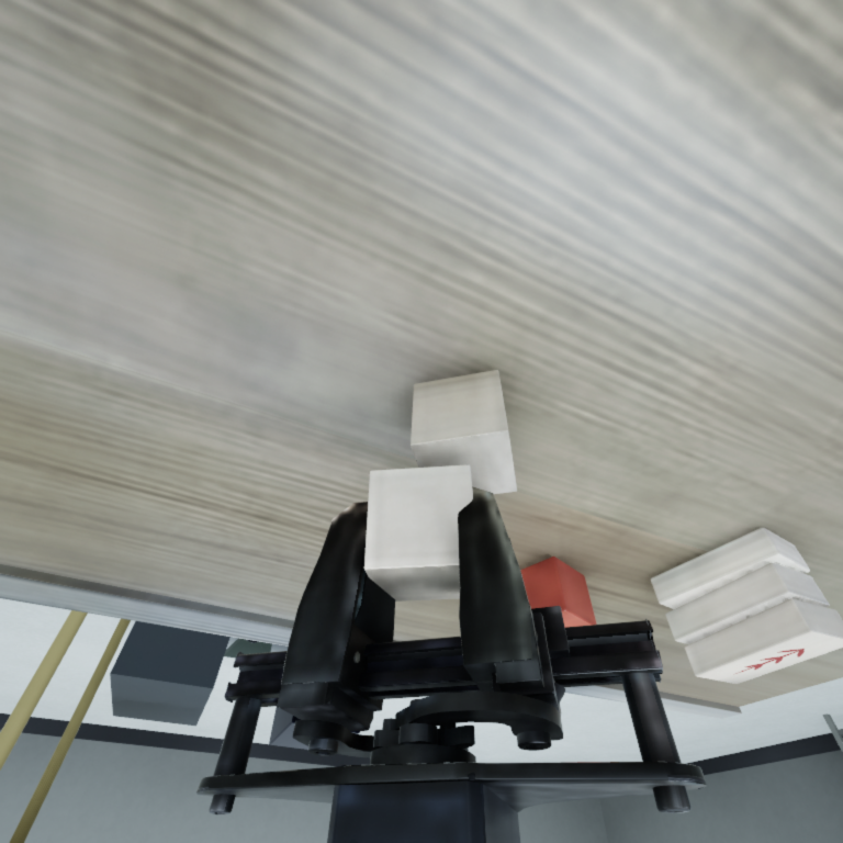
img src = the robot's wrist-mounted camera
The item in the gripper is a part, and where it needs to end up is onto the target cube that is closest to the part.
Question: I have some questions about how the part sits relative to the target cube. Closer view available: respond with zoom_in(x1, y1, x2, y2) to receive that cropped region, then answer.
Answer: zoom_in(230, 330, 600, 700)
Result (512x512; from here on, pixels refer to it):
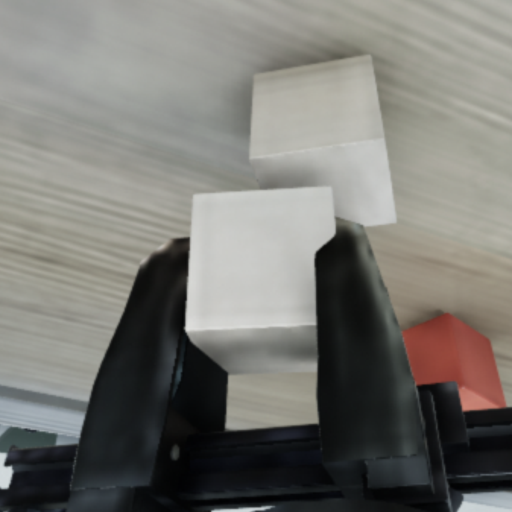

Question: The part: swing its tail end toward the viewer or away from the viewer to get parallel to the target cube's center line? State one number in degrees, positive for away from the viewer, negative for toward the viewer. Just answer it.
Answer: -9.1
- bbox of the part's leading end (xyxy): [192, 184, 331, 254]

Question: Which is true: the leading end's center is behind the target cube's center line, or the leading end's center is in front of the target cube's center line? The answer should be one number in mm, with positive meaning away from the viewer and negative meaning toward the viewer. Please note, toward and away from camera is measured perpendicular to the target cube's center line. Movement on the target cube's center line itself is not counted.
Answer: 4

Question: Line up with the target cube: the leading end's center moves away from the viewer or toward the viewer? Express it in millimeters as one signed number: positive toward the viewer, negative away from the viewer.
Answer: 4

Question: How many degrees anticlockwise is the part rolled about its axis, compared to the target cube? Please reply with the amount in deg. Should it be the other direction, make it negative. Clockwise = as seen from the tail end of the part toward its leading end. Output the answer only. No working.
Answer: -8.4

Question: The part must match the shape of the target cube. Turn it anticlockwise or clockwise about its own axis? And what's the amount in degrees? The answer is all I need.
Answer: anticlockwise, 8.4°
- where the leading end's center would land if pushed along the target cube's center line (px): (267, 206)
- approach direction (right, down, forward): [0.02, -0.69, 0.72]

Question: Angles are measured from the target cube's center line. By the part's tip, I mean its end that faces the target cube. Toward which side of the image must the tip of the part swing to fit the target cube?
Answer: Right

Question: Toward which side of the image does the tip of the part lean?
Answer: Left

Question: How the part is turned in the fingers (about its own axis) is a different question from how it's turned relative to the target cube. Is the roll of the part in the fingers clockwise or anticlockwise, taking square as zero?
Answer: clockwise

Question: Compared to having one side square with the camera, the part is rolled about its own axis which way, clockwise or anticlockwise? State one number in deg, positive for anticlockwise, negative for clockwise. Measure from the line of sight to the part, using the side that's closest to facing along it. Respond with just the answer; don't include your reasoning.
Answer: 4.0
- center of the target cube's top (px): (326, 193)
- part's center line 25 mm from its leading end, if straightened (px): (265, 326)
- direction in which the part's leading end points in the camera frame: [-0.02, -0.80, 0.60]
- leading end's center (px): (267, 222)
